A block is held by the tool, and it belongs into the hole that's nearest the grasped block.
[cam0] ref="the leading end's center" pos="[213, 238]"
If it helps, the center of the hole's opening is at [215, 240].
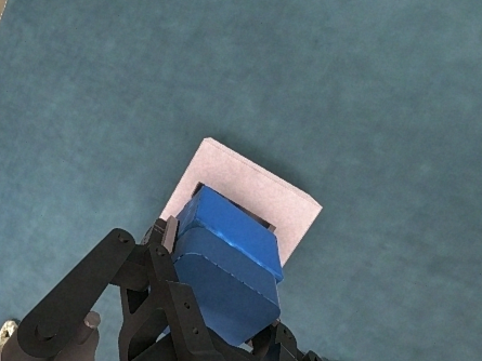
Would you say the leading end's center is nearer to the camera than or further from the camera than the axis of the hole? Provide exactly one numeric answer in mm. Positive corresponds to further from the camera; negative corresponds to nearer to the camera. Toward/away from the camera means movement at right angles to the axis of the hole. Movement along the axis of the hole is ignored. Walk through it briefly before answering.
Leading end at [213, 238], hole at [215, 240]
Gap along the axis ≈ 15.7 mm
Pushed straight in, it lands at [215, 230]
Its miss has a component of 9.7 px nearer to the camera
Scale that way ≈ 1.22 px/mm
Offset = 9.7 / 1.22 = 8.0 mm
=> -8.0
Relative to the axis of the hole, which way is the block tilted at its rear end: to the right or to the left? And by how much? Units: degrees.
6° right
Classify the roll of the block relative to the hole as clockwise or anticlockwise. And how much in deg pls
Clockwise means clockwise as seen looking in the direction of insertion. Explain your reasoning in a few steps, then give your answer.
Across its leading end, its midline runs from [177, 214] to [246, 261]
Matched to the hole, that would run from [174, 218] to [250, 256]
So it's rolled about 9° clockwise
=> 9° clockwise
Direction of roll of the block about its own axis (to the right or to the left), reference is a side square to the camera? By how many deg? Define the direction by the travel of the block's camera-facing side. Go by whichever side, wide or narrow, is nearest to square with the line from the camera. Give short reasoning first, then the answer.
Across its leading end, its midline runs from [177, 214] to [246, 261]
Square to the camera, that would run from [170, 231] to [256, 244]
So it's rolled about 31° to the right
=> 31° right
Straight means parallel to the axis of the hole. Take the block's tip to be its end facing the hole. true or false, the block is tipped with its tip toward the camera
true
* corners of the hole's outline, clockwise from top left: [198, 180], [276, 227], [230, 297], [157, 251]
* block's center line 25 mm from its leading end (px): [209, 264]
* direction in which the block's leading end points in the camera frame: [0.10, -0.38, 0.92]
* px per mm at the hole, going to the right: 1.3
